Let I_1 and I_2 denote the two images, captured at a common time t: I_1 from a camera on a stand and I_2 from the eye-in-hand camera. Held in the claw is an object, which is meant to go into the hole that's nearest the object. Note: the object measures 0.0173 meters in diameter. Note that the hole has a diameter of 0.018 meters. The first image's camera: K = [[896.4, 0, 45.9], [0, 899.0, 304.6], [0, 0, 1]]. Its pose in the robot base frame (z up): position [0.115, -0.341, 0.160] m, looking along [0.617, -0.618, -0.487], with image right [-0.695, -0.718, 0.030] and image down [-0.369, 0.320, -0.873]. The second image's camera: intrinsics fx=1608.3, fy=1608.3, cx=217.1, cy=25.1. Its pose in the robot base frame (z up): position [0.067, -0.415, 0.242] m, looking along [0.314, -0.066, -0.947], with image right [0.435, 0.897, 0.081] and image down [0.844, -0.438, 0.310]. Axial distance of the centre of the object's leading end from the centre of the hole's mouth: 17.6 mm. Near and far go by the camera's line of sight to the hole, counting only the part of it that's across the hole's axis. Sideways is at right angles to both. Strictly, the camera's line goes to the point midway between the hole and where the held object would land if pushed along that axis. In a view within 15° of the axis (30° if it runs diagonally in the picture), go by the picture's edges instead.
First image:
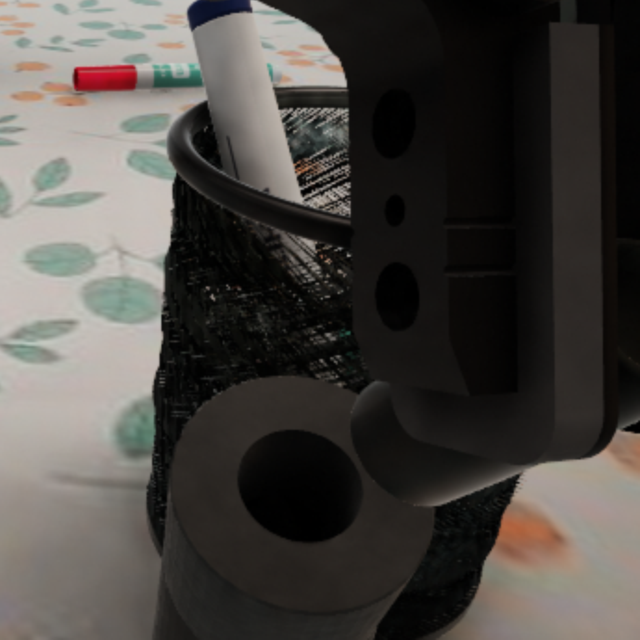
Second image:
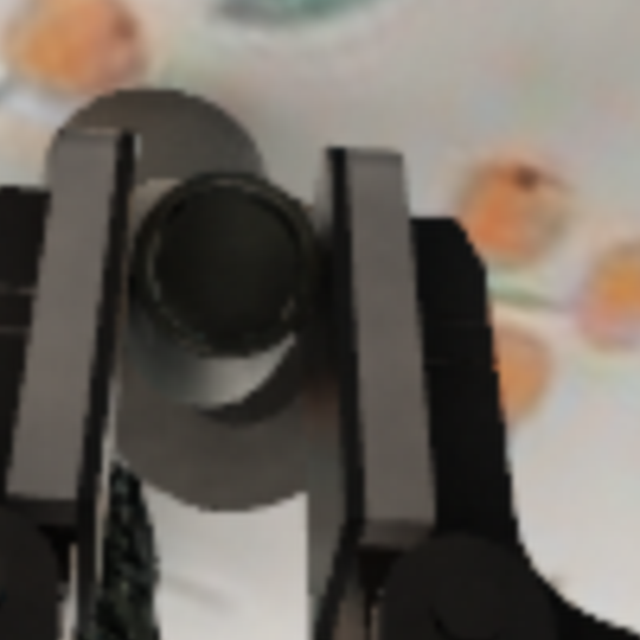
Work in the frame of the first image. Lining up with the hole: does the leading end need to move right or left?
Left
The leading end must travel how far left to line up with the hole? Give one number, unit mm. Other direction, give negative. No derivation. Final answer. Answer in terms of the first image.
10.9
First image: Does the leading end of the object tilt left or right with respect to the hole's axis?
Left
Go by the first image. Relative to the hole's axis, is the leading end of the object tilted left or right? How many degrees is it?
Left, 20°
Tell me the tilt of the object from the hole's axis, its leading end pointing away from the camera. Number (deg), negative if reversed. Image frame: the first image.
0
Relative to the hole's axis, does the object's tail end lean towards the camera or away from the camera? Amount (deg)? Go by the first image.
0°
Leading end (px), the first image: x=410, y=440
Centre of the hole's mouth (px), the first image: x=299, y=483
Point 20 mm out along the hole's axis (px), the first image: x=322, y=416
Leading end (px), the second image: x=203, y=324
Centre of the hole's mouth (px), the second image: x=242, y=349
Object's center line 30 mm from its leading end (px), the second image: x=221, y=279
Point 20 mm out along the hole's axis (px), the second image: x=300, y=373
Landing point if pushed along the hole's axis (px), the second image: x=160, y=306
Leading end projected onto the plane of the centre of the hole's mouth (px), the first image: x=380, y=498
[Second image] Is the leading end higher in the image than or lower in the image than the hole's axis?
Higher
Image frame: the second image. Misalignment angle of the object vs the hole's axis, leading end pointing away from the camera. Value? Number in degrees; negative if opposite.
18
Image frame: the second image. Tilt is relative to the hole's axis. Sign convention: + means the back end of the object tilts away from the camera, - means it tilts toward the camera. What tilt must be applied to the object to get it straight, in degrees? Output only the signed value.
+18
